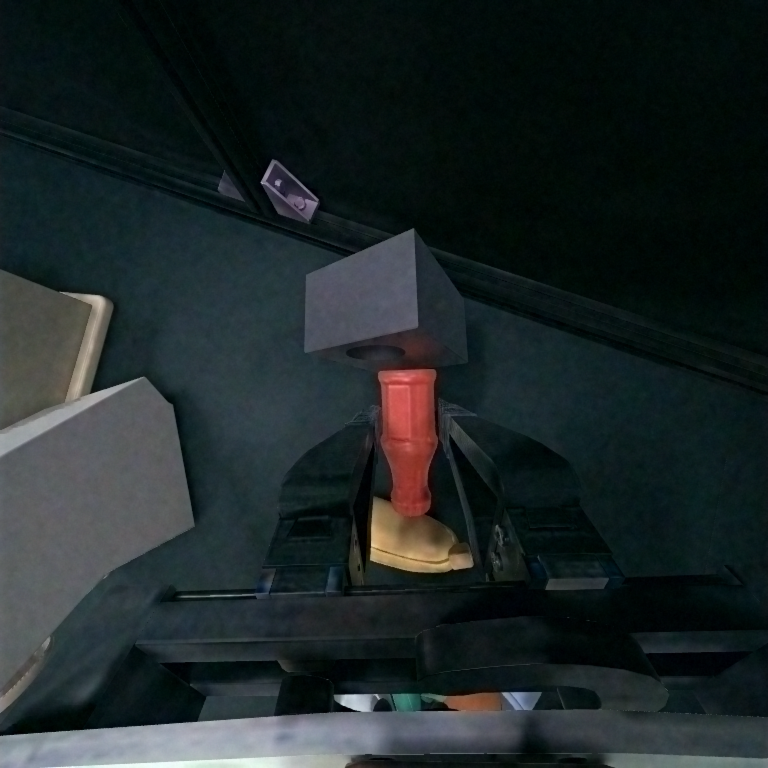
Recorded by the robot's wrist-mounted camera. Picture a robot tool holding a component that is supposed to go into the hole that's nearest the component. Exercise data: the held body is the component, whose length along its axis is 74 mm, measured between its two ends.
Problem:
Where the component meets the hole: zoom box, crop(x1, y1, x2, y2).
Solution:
crop(250, 250, 560, 560)
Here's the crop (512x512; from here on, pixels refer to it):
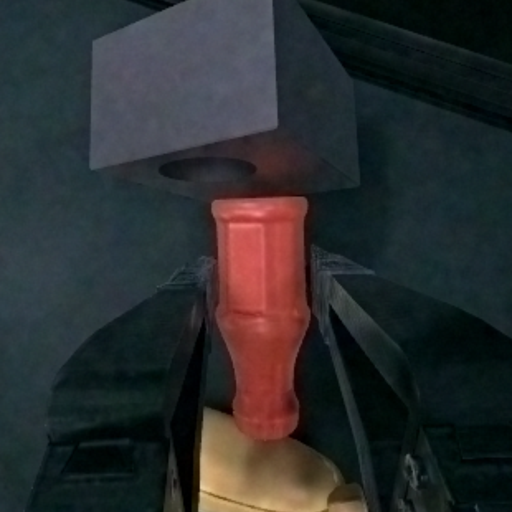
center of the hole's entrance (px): (207,170)
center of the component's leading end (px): (259,197)
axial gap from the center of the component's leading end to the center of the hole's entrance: 0.95 cm
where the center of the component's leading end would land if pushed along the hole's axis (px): (257,168)
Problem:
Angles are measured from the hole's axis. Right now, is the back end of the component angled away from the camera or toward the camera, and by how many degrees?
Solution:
Away from the camera, 12 degrees
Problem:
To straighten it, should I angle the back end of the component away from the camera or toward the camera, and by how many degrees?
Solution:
Toward the camera, 12 degrees
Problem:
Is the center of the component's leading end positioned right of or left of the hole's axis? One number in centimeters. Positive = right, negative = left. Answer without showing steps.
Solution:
1.61
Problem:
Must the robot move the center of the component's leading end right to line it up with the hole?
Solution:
no
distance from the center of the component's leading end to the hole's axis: 1.62 cm
